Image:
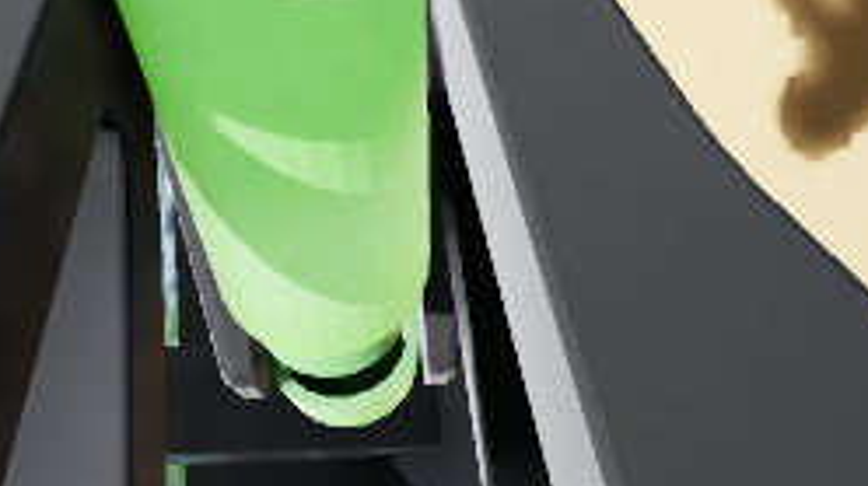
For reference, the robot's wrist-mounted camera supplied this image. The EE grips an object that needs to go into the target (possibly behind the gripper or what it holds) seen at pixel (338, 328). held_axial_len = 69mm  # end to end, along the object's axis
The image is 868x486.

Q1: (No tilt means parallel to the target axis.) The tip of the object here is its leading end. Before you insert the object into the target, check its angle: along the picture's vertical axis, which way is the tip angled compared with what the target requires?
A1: Down
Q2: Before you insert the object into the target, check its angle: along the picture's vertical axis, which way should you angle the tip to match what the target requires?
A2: Up
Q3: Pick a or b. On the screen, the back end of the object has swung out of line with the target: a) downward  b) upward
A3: b
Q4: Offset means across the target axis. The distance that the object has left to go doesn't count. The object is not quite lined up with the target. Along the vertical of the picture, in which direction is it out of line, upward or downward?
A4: Downward
